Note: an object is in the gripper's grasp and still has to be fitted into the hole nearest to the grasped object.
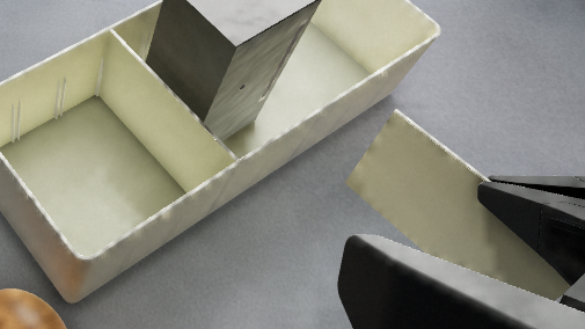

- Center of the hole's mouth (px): (281, 63)
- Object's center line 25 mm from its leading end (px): (405, 178)
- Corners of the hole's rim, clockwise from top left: (299, 26), (305, 23), (265, 95), (260, 98)
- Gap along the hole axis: 68.4 mm
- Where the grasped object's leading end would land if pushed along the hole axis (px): (282, 67)

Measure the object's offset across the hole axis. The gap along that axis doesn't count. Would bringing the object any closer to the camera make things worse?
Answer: No

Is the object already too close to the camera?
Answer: No

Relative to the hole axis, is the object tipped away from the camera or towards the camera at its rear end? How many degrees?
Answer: 3 degrees towards

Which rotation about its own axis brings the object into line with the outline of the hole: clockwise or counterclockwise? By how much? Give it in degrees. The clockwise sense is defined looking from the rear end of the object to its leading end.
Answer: 5 degrees counterclockwise

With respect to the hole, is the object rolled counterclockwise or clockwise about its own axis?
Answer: Clockwise

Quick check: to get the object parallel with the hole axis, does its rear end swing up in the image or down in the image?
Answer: Down

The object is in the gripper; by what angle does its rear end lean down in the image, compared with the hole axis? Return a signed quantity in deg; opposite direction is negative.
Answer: -3
